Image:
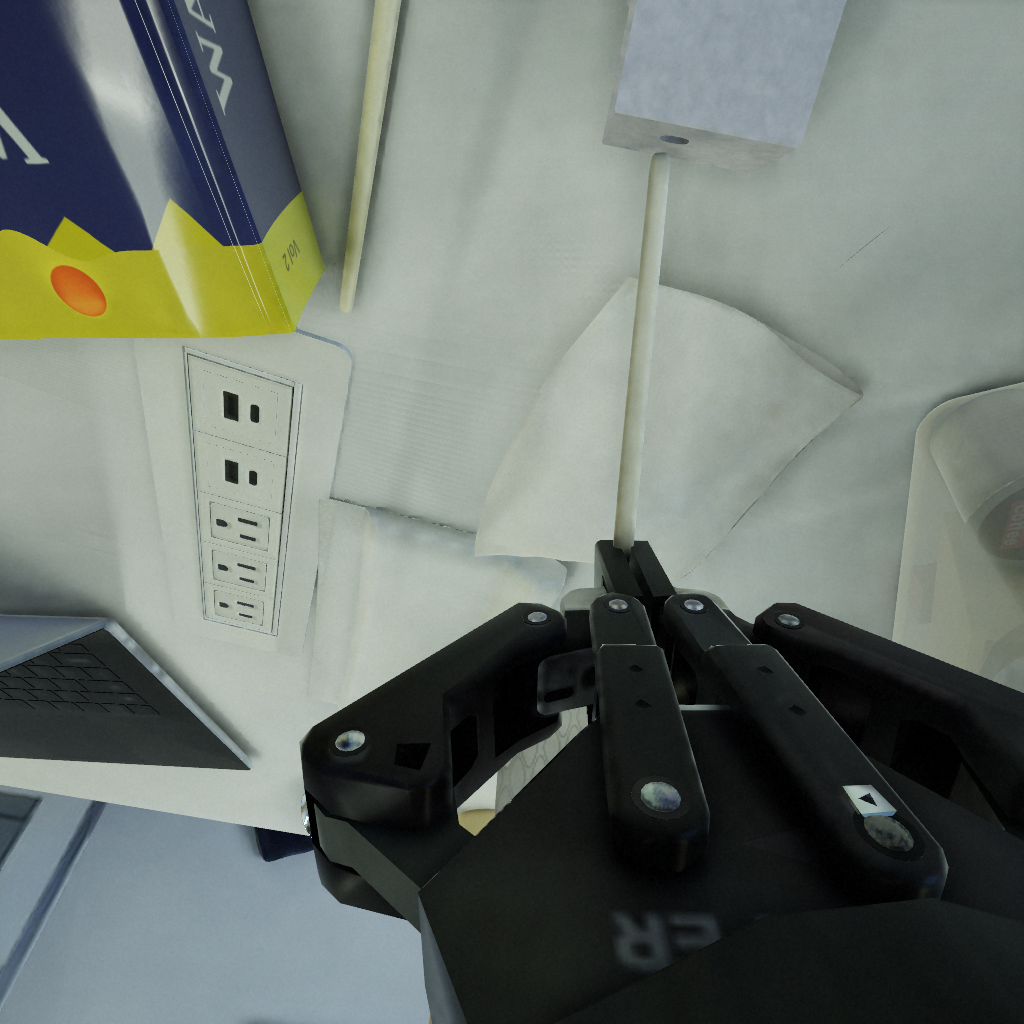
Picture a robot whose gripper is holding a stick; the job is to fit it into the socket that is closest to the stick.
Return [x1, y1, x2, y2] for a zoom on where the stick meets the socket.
[540, 60, 740, 260]
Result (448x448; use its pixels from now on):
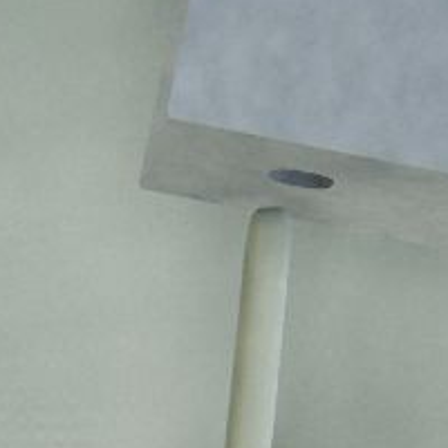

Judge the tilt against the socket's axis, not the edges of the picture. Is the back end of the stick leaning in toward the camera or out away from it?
away

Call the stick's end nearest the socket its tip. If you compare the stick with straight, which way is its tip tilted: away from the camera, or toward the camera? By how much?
Toward the camera, 5.8 degrees

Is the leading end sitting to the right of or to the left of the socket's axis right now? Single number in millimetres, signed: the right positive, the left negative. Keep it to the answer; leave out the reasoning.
-2

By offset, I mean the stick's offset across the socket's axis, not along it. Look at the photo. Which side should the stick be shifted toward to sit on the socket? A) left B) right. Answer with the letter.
B

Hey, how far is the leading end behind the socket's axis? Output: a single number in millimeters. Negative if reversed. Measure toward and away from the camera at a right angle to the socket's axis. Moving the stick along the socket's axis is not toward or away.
+5

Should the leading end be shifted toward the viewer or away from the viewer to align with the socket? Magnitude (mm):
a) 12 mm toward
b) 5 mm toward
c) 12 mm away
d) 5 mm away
b

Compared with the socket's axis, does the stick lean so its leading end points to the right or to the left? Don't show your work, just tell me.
left

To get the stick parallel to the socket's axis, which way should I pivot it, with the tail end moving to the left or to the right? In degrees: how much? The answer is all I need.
9.4° left

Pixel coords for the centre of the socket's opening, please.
[300, 179]

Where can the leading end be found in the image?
[270, 208]

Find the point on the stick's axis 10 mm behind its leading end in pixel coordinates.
[259, 327]

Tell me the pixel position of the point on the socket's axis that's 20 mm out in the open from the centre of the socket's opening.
[242, 417]

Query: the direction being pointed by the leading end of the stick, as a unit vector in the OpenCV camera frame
[0.00, -0.90, -0.43]

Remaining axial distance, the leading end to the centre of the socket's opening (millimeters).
2 mm

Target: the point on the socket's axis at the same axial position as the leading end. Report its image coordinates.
[295, 200]

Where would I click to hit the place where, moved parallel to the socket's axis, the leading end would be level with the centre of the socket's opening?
[275, 188]
